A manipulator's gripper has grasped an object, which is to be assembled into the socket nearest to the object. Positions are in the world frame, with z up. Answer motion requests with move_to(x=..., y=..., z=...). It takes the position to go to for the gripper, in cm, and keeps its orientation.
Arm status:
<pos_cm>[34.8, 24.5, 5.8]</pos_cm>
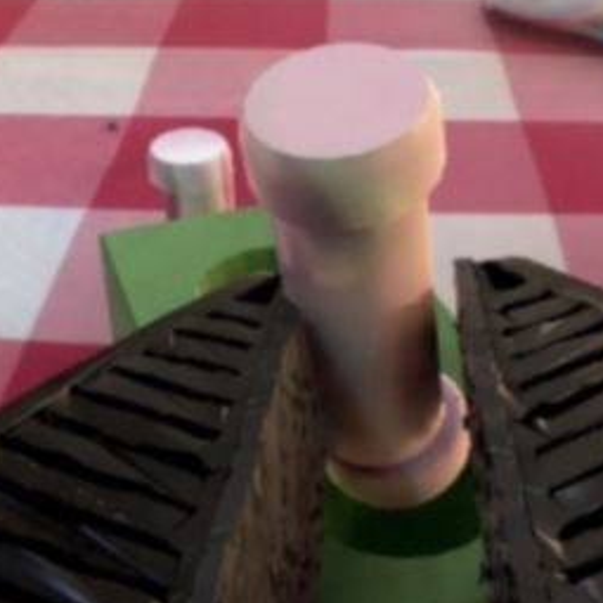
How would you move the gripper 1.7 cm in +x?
move_to(x=36.5, y=24.5, z=5.8)
